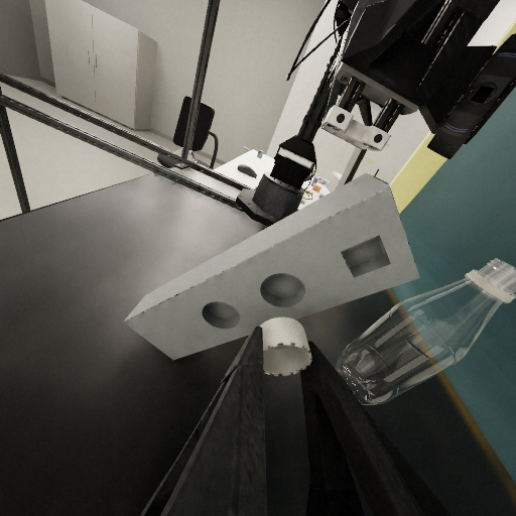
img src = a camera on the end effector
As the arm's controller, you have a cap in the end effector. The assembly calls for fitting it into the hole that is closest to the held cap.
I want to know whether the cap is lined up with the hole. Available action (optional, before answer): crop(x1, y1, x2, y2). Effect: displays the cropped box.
crop(240, 260, 370, 390)
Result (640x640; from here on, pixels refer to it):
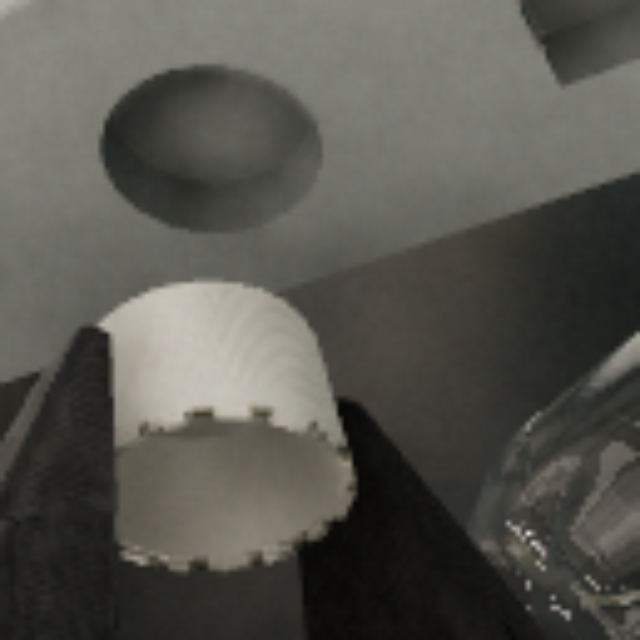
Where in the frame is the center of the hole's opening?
[209, 154]
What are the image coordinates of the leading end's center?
[197, 358]
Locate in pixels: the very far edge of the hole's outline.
[207, 232]
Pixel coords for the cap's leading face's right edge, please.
[315, 351]
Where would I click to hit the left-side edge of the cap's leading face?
[79, 364]
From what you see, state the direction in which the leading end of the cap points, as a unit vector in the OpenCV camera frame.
[-0.03, -0.53, 0.85]
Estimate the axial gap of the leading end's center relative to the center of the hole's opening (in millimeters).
25.6 mm
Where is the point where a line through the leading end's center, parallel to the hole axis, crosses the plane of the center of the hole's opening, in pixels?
[201, 211]
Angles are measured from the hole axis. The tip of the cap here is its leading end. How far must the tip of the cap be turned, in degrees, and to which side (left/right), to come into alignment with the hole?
9 degrees, right
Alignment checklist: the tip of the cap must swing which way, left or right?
right
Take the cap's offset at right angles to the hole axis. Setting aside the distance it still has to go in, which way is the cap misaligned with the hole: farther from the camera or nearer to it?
Farther
